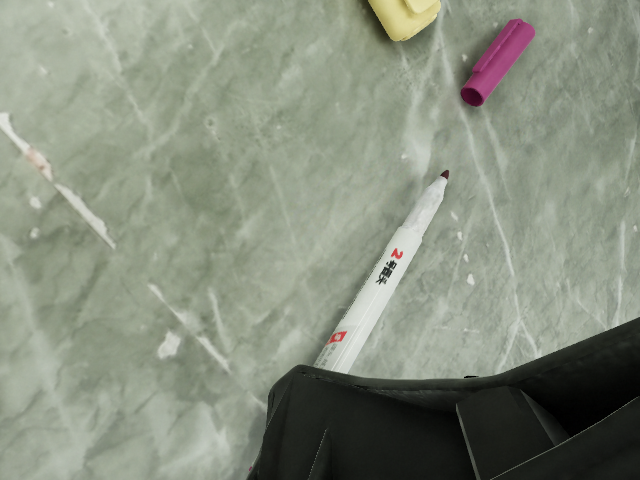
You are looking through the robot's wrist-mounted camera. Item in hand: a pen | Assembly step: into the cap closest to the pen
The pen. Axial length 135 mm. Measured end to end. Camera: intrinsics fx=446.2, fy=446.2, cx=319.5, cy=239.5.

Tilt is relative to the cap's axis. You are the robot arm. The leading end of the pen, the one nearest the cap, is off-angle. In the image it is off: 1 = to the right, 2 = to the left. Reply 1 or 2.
2
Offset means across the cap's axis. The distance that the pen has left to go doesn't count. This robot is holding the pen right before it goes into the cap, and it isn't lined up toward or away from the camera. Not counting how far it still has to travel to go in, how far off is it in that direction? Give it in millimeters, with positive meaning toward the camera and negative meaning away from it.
-1.1 mm
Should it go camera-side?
Yes.
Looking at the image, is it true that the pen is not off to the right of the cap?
No
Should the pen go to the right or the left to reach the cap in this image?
The left
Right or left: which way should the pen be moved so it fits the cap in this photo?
left
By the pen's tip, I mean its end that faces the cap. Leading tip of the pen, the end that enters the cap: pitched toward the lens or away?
Away
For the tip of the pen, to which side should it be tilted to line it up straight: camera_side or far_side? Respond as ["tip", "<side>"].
["tip", "camera_side"]
